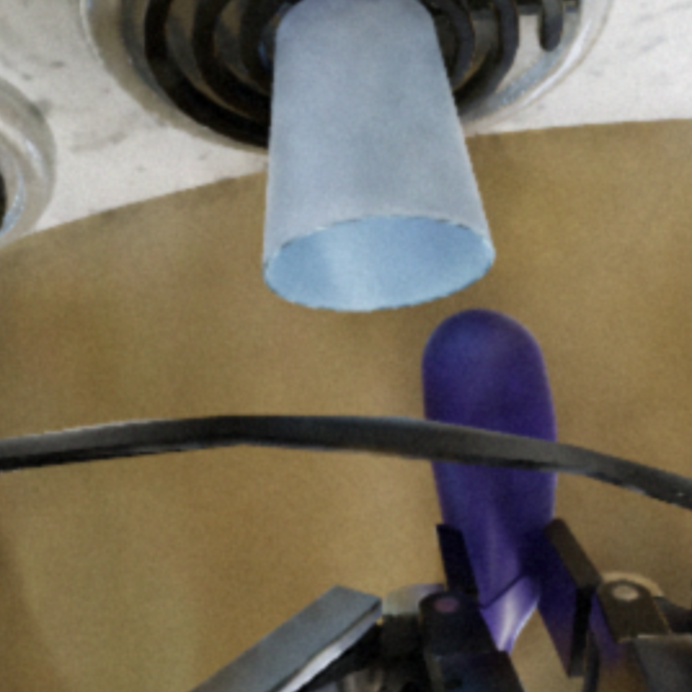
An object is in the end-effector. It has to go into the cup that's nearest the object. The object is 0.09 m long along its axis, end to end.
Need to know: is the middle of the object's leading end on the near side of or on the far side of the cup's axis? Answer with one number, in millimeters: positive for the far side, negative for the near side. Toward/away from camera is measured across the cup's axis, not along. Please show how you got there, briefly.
Leading end at (474,310), cup at (379,269)
Gap along the axis ≈ 1.1 mm
Pushed straight in, it lands at (473,305)
Its miss has a component of 46.1 px to the far side
Scale that way ≈ 1.61 px/mm
Offset = 46.1 / 1.61 = 28.6 mm
Answer: 28.6

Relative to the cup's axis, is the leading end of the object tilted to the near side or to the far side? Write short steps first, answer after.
If it were straight, the object would be seen about 70° from end-on
It's seen about 75° from end-on
Its rear end leans 75 - 70 = 5° to the far side, so its leading end points to the near side
Answer: near side

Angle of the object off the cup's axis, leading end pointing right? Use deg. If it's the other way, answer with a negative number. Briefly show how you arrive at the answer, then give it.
Leading end at (474,310)
50 mm back along its center line: (497,514)
If it were straight, that would be at (498,513)
The difference has a component of 0.3 px right
At about 4.22 px/mm, that's 0.3 / 4.22 = 0.1 mm
Its rear end leans asin(0.1 / 50) = 0° that way
Answer: 0

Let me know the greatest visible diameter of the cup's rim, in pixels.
223 px

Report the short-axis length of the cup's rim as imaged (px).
88 px

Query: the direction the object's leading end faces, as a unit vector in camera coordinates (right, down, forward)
[-0.10, -0.99, 0.02]
